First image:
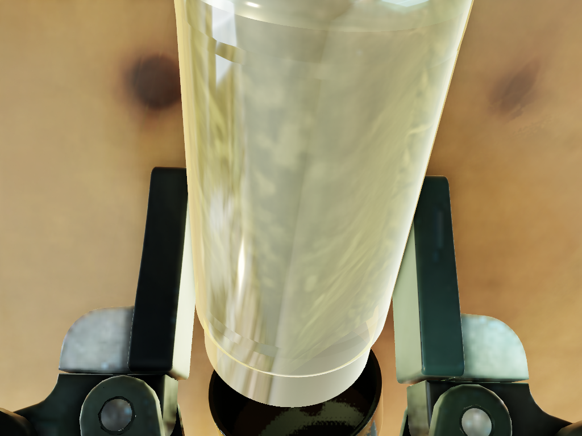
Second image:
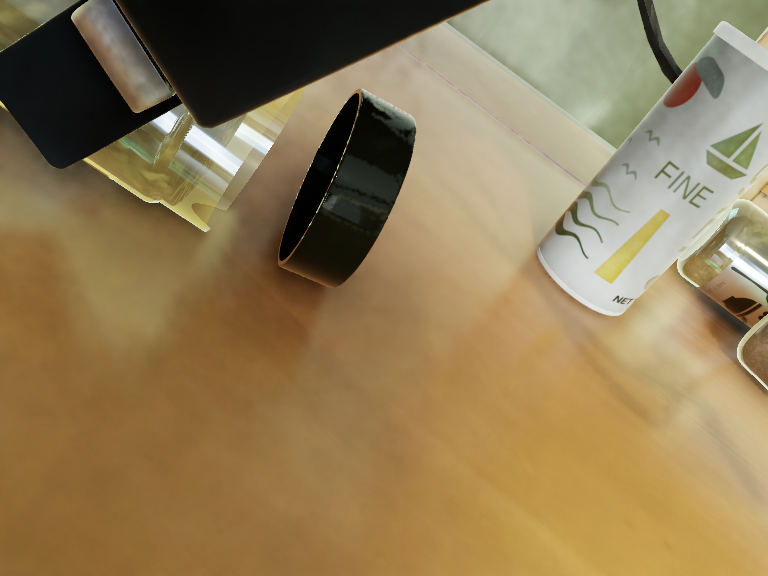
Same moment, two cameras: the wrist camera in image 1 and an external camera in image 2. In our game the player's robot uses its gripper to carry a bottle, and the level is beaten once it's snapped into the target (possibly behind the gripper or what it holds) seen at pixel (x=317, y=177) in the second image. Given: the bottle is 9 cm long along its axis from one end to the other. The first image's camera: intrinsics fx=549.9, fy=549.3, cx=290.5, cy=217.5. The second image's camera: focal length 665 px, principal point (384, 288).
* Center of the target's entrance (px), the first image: (293, 378)
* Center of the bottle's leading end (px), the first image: (287, 332)
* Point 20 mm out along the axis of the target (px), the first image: (283, 322)
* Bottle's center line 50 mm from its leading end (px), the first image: (304, 161)
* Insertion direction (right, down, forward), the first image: [0.12, 0.81, 0.57]
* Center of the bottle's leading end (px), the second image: (255, 158)
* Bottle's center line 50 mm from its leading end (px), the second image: (54, 18)
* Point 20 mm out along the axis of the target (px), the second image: (234, 137)
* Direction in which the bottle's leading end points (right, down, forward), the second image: [0.81, 0.55, 0.18]
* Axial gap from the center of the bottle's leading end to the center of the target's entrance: 14.0 mm
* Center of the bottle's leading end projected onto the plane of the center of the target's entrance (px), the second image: (312, 185)
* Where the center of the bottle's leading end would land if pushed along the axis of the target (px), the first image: (294, 370)
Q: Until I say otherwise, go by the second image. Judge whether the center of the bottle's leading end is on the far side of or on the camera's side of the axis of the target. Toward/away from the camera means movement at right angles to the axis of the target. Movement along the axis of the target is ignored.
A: Far side
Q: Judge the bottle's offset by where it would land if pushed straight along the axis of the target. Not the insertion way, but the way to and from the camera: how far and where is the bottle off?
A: 1.4 mm too far from the camera
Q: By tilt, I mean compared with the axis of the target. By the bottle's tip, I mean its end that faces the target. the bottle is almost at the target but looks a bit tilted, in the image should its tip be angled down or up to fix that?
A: its tip should be angled up.
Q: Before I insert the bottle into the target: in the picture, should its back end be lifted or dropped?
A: Dropped
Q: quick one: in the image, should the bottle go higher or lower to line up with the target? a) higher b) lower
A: a
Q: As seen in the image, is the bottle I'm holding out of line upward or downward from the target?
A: downward
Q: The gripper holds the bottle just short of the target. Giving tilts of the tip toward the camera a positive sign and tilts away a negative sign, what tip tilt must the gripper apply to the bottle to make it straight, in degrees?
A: -7.3°
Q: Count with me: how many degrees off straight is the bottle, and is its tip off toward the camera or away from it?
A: 7.3 degrees, toward the camera.
